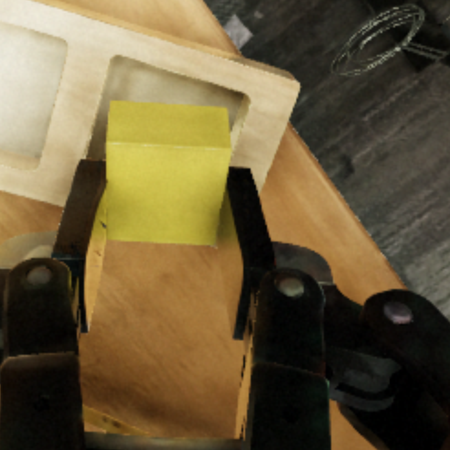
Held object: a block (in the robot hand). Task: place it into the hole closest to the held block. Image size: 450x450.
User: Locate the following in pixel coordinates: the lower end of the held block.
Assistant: [164, 154]
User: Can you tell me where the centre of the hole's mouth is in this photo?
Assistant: [162, 140]
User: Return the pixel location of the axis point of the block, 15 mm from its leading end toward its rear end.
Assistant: [164, 194]
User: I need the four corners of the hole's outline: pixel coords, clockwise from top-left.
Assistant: [111, 52], [253, 95], [208, 221], [75, 184]
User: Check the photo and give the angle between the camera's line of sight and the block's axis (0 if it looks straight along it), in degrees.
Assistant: 40°
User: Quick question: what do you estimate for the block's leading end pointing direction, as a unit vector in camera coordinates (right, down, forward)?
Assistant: [-0.01, -0.66, 0.75]
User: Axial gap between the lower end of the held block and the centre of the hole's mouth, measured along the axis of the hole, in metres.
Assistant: 0.0132 m
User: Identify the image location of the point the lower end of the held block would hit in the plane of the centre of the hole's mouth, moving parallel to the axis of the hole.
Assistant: [164, 139]
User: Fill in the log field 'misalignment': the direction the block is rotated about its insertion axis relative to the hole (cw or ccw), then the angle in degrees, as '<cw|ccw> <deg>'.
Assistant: ccw 13
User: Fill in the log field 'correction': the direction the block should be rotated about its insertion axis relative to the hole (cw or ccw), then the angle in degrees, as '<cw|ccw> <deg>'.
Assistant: cw 13
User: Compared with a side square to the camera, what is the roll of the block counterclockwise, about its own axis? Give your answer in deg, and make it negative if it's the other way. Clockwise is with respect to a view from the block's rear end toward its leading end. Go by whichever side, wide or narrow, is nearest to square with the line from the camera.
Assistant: -3
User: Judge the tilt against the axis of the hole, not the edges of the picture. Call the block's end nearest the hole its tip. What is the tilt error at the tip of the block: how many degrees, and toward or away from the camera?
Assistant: 23° toward the camera
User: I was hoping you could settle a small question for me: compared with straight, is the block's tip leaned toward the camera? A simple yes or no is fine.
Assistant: Yes
